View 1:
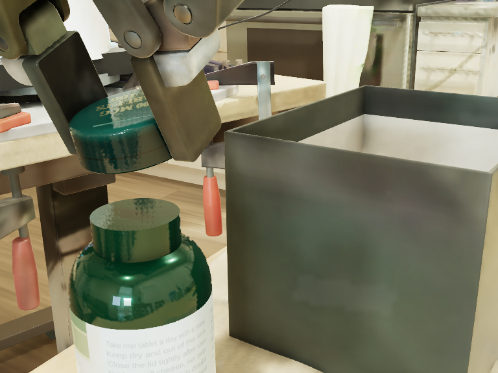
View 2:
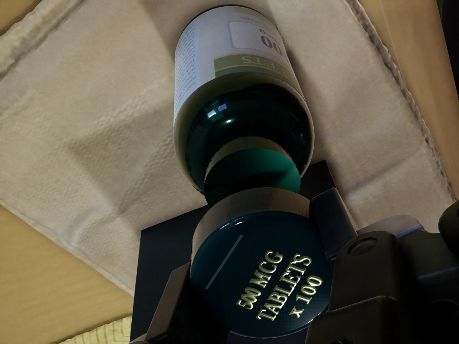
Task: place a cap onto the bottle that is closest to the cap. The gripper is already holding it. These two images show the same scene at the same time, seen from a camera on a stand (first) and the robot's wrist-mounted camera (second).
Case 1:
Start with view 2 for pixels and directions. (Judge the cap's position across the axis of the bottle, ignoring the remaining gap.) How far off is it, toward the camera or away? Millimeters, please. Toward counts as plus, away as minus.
-4 mm
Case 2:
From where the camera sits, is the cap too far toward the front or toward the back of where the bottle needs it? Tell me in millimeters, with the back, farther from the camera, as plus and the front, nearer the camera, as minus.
+4 mm
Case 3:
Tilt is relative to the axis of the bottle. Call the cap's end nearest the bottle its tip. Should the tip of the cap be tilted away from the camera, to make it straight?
No
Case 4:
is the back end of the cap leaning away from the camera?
no
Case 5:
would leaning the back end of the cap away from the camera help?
yes
